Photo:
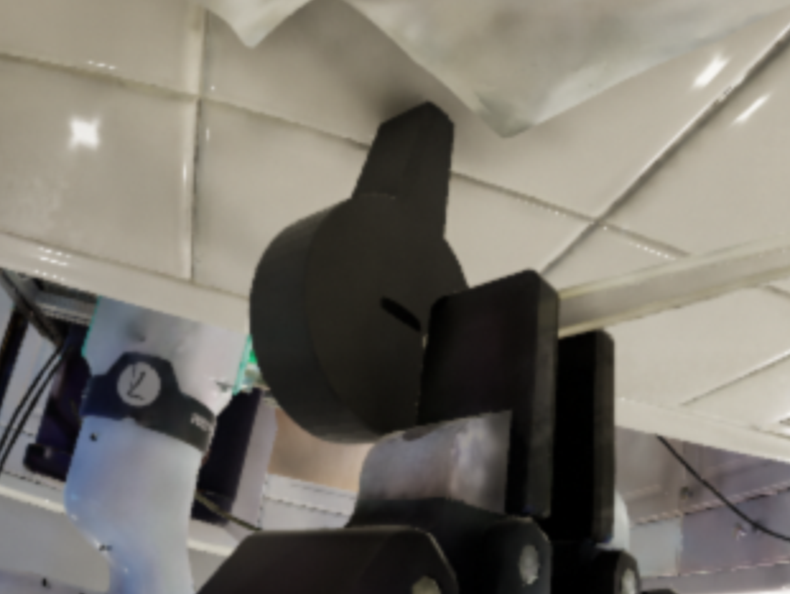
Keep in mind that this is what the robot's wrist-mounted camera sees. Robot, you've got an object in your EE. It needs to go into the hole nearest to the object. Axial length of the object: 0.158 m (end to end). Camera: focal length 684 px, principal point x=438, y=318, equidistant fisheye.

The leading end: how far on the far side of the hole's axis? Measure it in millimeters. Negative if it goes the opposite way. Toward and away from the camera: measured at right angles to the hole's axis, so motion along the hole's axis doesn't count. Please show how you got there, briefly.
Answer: Leading end at x=426, y=346, hole at x=401, y=313
Gap along the axis ≈ 2.2 mm
Pushed straight in, it lands at x=417, y=348
Its miss has a component of 7.9 px away from the camera
Scale that way ≈ 3.44 px/mm
Offset = 7.9 / 3.44 = 2.3 mm
Answer: +2.3
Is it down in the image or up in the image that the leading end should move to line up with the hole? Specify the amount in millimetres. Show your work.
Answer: Leading end at x=426, y=346, hole at x=401, y=313
Gap along the axis ≈ 2.2 mm
Pushed straight in, it lands at x=417, y=348
Its miss has a component of 37.2 px down in the image
Scale that way ≈ 5.28 px/mm
Offset = 37.2 / 5.28 = 7.0 mm
Answer: up, 7.0 mm
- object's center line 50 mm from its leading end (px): x=676, y=286
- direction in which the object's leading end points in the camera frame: [-0.76, 0.20, 0.62]
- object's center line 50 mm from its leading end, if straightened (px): x=678, y=294
